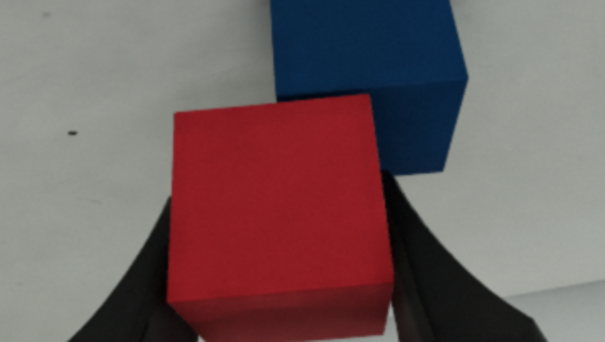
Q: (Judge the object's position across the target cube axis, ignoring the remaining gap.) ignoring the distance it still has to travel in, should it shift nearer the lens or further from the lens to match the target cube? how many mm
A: further from the lens, 2 mm
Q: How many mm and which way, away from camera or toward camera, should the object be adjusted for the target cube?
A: 2 mm away from the camera.
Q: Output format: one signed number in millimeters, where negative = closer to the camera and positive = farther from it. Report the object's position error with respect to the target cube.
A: -2
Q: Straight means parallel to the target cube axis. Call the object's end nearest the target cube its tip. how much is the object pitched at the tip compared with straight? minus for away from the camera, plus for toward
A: +2°
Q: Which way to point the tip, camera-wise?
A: Away from the camera.
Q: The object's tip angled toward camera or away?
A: toward
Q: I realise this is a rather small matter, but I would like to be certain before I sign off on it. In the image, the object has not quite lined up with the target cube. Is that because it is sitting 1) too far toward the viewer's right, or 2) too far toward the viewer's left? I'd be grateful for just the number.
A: 2
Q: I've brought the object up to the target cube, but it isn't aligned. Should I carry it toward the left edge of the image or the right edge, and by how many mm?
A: The right edge, 26 mm
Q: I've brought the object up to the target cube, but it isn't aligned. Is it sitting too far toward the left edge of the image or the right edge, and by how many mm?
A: The left edge, 26 mm
